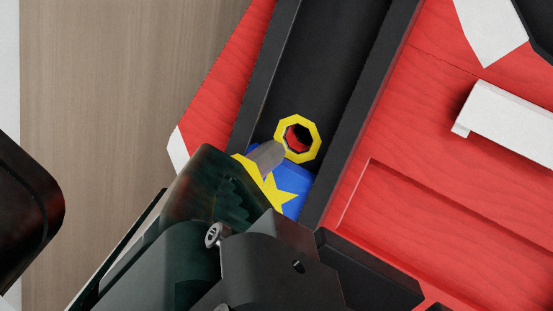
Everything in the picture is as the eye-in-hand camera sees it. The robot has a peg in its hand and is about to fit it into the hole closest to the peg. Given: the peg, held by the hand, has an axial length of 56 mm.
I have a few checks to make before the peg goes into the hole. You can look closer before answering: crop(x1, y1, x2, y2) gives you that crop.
crop(230, 90, 330, 190)
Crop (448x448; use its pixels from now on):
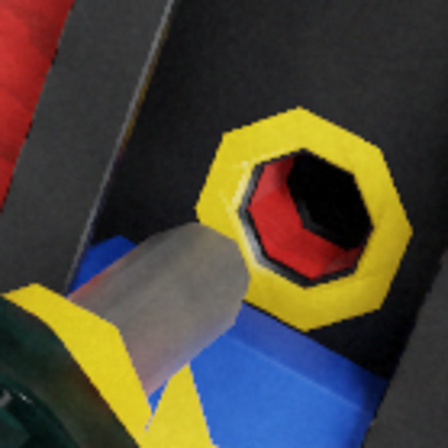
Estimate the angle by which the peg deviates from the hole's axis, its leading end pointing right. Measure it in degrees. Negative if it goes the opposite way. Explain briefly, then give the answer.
Leading end at (207, 268)
20 mm back along its center line: (103, 350)
If it were straight, that would be at (99, 346)
The difference has a component of 3.9 px right
At about 12.11 px/mm, that's 3.9 / 12.11 = 0.3 mm
Its tail end leans asin(0.3 / 20) = 1° that way, so its leading end points left
Answer: -1
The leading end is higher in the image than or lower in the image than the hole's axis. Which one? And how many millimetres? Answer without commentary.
1.8 mm lower
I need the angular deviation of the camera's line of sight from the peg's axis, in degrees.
30
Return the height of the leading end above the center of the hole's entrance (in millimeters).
9.7
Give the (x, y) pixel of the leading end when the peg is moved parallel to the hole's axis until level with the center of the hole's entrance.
(254, 234)
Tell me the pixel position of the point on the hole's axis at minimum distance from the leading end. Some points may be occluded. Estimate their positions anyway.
(256, 254)
